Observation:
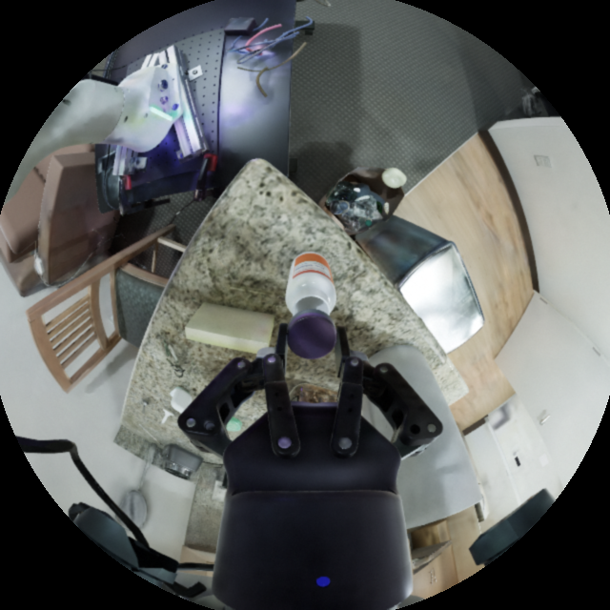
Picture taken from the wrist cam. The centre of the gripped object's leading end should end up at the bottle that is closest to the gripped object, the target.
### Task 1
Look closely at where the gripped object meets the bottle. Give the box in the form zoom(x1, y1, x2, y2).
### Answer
zoom(270, 270, 370, 370)
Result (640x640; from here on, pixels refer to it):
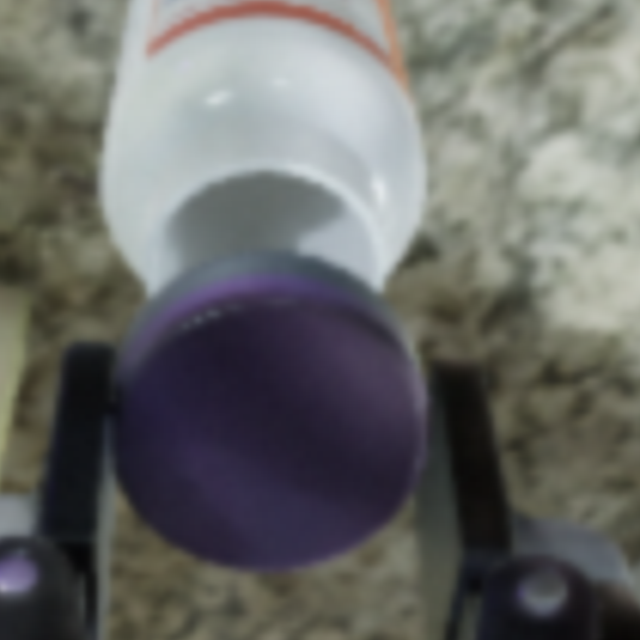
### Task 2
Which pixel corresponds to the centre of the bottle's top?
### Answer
(265, 268)
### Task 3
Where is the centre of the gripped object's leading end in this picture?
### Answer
(265, 390)
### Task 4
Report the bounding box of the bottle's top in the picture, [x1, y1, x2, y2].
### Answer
[144, 161, 388, 366]
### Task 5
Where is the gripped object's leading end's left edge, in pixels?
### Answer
(111, 395)
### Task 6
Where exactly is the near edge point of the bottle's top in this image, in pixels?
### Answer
(262, 159)
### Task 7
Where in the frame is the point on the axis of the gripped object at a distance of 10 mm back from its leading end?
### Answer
(268, 429)
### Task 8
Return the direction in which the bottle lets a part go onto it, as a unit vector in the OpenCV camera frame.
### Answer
[0.01, -0.52, 0.86]
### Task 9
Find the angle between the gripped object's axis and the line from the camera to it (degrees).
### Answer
28 deg
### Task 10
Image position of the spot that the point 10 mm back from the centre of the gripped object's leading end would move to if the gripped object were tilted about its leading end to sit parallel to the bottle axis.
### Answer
(266, 440)
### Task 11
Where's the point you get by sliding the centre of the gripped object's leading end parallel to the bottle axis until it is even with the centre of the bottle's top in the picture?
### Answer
(263, 294)
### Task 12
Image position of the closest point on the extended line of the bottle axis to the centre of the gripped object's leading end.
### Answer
(267, 362)
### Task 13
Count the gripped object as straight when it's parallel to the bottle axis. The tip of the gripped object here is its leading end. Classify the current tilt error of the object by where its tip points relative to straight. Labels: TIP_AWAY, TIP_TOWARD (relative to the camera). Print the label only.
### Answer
TIP_AWAY
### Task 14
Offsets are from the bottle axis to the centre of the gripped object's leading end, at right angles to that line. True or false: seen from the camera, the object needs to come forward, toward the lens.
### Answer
True
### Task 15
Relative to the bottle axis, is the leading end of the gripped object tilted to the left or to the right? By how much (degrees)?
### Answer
Left, 2 deg
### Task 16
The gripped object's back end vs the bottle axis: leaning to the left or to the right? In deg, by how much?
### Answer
Right, 2 deg
